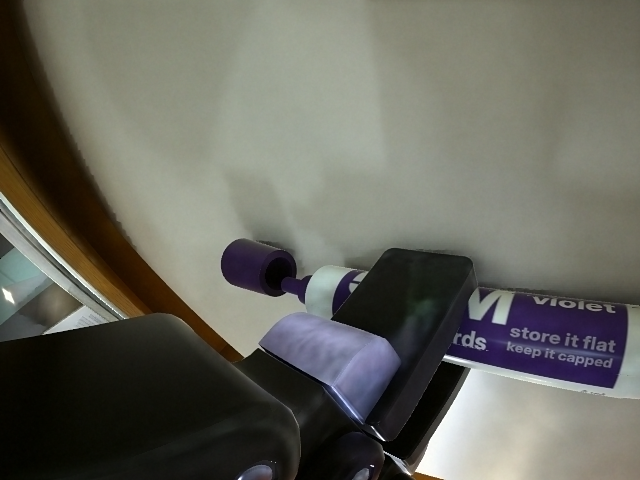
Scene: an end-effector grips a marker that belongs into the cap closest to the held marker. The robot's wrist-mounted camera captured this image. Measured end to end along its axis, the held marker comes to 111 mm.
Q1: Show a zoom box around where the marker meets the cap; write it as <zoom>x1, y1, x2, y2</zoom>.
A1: <zoom>240, 230, 350, 340</zoom>
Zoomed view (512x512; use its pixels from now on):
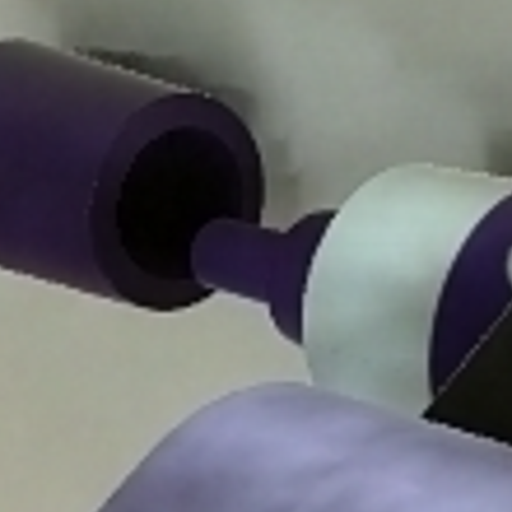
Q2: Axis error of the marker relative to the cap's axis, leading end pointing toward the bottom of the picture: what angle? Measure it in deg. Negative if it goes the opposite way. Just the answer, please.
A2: +2
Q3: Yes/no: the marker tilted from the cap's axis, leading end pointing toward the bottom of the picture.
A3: Yes
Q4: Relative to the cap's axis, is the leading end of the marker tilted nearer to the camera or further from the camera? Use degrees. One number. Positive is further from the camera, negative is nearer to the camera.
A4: 0
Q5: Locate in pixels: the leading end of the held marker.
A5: [200, 248]
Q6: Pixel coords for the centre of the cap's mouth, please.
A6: [182, 204]
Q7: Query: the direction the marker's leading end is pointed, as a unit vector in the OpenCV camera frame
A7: [-0.72, -0.07, 0.69]
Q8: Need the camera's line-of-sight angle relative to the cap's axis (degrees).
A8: 39 deg
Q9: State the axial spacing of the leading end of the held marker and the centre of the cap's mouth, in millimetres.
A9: 2.5 mm
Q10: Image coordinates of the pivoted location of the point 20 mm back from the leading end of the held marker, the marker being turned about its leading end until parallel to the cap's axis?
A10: [406, 314]
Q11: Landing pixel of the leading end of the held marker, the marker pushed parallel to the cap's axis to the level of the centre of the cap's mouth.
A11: [178, 241]
